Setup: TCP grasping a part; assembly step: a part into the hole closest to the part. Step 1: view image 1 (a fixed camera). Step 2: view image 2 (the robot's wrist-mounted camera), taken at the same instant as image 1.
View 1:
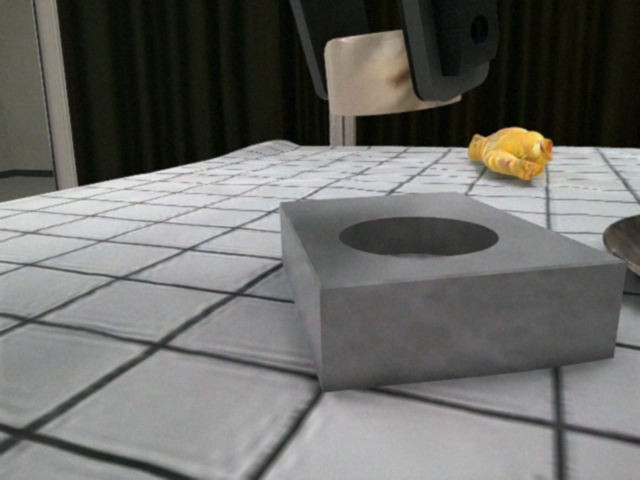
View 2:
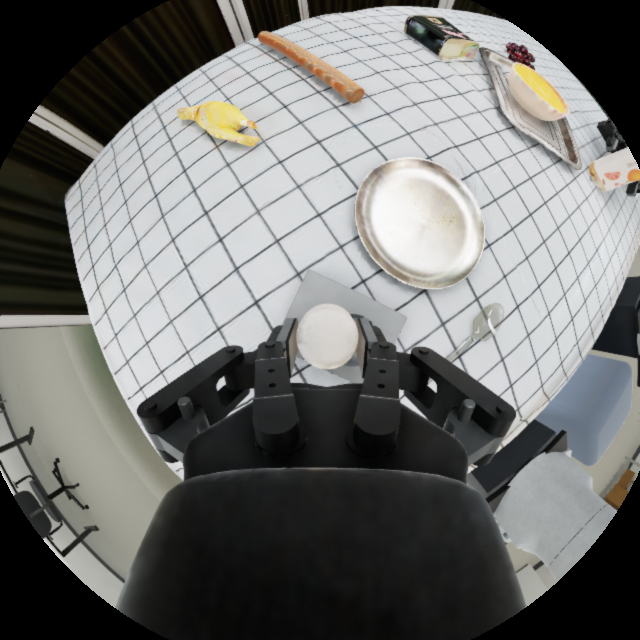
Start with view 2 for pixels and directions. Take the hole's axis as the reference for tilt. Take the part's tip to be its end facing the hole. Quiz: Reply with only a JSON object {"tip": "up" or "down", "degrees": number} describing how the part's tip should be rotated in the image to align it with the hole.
{"tip": "down", "degrees": 7}
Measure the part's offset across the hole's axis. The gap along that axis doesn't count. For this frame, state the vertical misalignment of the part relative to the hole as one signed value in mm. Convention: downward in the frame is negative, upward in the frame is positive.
+10.0 mm
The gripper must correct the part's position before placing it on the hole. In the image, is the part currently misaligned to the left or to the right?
To the left
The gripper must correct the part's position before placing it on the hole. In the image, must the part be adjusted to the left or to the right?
To the right
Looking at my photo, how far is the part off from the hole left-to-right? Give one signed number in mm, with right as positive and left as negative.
-20.1 mm
